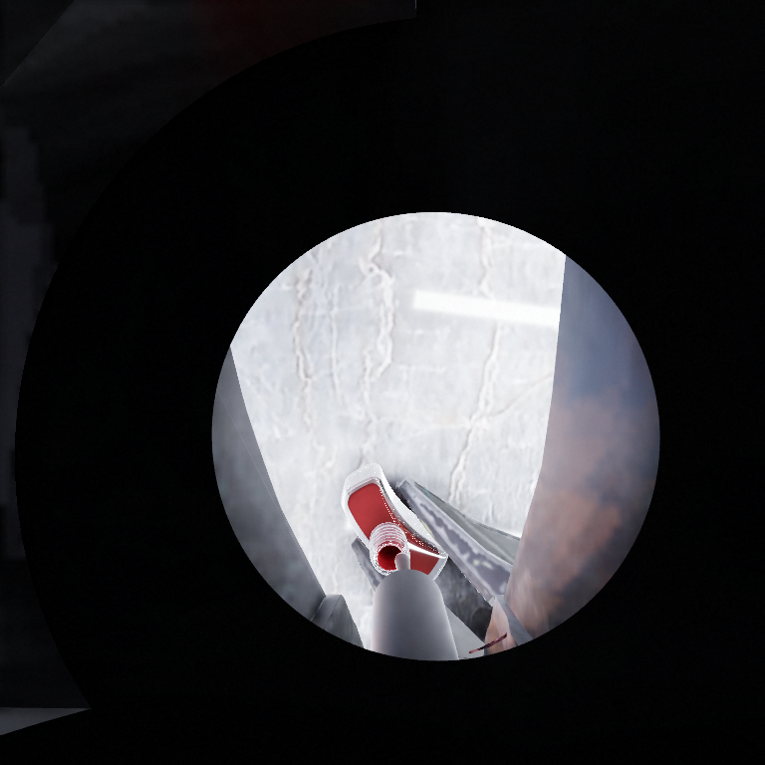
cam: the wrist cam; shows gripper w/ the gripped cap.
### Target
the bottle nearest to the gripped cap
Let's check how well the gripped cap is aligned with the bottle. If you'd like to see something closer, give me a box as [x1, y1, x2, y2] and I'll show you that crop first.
[340, 510, 470, 640]
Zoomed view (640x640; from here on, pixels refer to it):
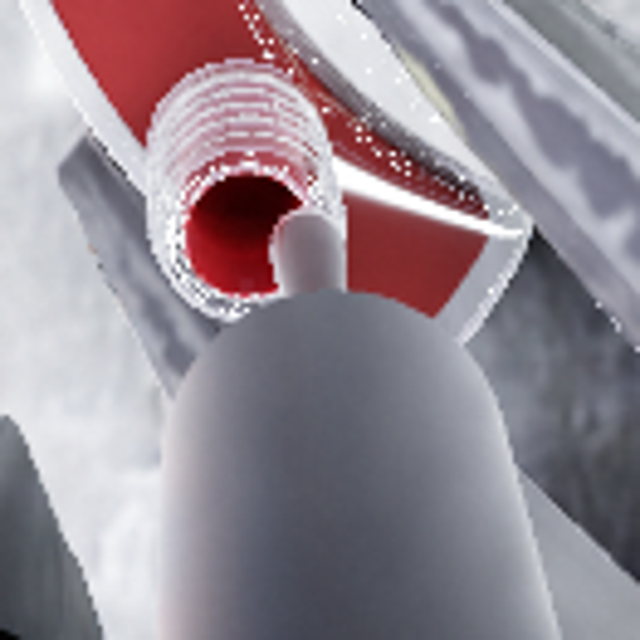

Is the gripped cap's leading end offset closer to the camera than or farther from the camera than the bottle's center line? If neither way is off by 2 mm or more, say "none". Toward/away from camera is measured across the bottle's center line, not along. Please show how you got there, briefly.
Leading end at (306, 238), bottle at (247, 235)
Gap along the axis ≈ 12.6 mm
Pushed straight in, it lands at (298, 150)
Its miss has a component of 81.4 px closer to the camera
Scale that way ≈ 16.5 px/mm
Offset = 81.4 / 16.5 = 4.9 mm
Final answer: Closer

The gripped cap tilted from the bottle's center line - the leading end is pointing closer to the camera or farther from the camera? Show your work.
Leading end at (306, 238)
30 mm back along its center line: (336, 516)
If it were straight, that would be at (334, 538)
The difference has a component of 21.2 px closer to the camera
At about 23.39 px/mm, that's 21.2 / 23.39 = 0.9 mm
Its rear end leans asin(0.9 / 30) = 2° that way, so its leading end points farther from the camera
Final answer: Farther

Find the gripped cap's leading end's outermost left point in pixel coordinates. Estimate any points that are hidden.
(270, 240)

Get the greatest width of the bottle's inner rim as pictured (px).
124

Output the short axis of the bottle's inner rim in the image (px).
119

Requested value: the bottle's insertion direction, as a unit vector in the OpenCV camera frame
[0.00, -0.05, 1.00]

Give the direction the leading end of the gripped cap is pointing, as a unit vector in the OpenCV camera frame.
[0.00, -0.02, 1.00]
